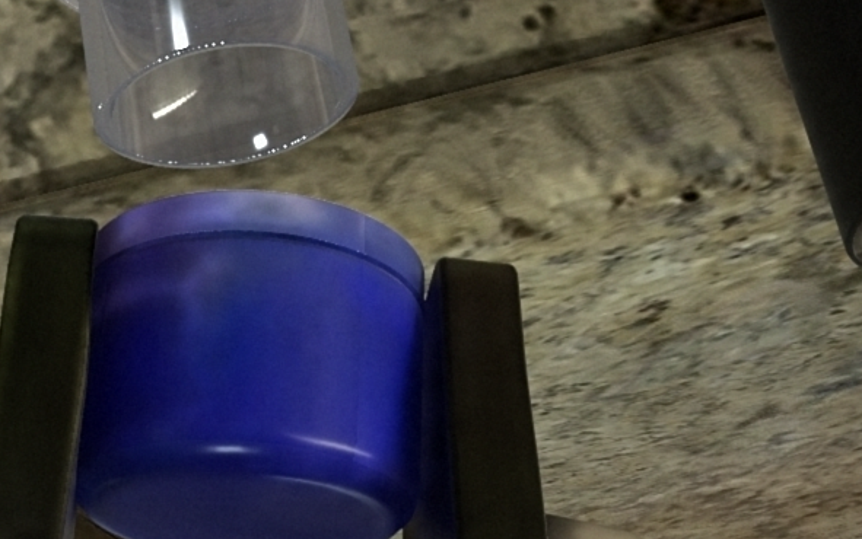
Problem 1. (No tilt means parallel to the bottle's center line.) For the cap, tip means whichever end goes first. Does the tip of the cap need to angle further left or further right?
Further left

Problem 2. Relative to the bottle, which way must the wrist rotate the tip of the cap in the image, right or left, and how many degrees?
Left, 11 degrees

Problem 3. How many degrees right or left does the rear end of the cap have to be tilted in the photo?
11° right.

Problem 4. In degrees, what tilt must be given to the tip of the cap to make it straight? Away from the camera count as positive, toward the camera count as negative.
-5°

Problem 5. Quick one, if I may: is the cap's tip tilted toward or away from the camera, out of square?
Away

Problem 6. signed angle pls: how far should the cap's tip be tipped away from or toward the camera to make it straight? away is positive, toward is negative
-5°

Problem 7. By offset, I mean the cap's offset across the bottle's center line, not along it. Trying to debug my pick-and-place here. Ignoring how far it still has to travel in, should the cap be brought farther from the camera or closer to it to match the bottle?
Closer
